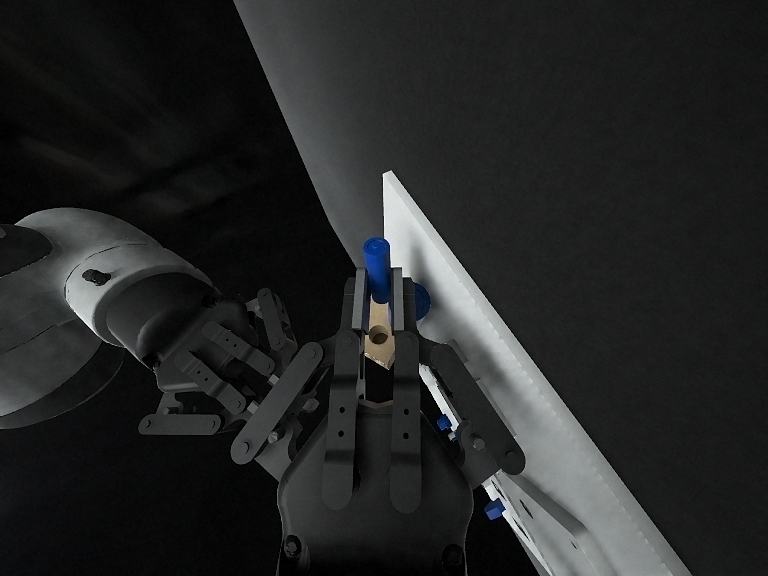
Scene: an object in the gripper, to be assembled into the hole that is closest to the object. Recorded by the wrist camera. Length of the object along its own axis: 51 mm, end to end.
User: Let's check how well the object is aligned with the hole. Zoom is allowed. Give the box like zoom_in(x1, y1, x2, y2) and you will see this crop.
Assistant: zoom_in(320, 210, 460, 350)
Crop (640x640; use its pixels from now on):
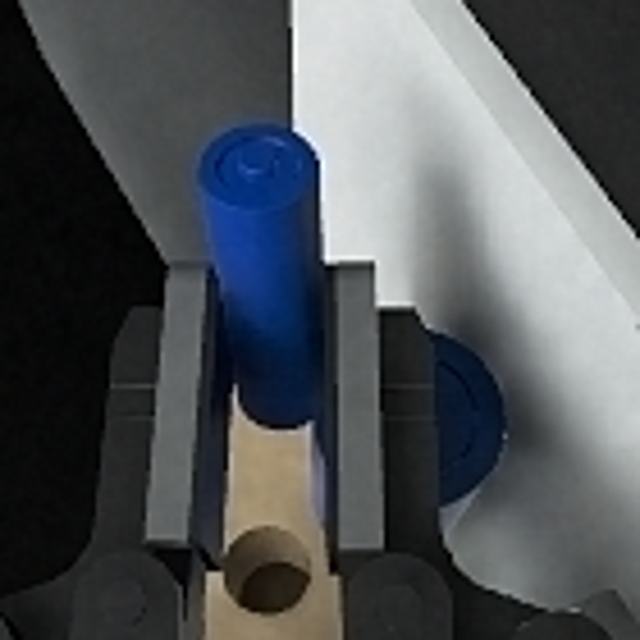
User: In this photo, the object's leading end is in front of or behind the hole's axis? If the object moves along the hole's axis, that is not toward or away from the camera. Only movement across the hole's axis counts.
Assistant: Behind
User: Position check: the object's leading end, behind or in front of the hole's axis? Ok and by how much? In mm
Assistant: 5 mm behind
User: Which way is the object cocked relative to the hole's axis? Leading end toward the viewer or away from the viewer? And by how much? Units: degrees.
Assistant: 8° toward
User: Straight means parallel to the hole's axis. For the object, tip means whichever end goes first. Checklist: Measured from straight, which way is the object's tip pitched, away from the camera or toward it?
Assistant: The tip is pitched 8° toward the camera.
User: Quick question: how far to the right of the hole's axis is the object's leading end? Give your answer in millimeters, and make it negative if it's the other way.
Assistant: 11
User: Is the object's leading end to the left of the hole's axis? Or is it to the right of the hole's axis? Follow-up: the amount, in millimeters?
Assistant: 11 mm right
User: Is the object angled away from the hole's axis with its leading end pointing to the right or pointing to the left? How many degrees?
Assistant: 3° left
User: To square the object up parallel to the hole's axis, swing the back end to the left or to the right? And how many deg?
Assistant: 3° left
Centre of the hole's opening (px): [267, 570]
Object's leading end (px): [282, 394]
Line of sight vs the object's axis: 32°
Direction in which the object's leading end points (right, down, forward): [0.05, 0.56, 0.83]
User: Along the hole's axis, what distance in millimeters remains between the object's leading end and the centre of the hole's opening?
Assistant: Unclear at this size: probably 56 to 80 mm. A closer look would help.
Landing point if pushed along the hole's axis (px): [310, 532]
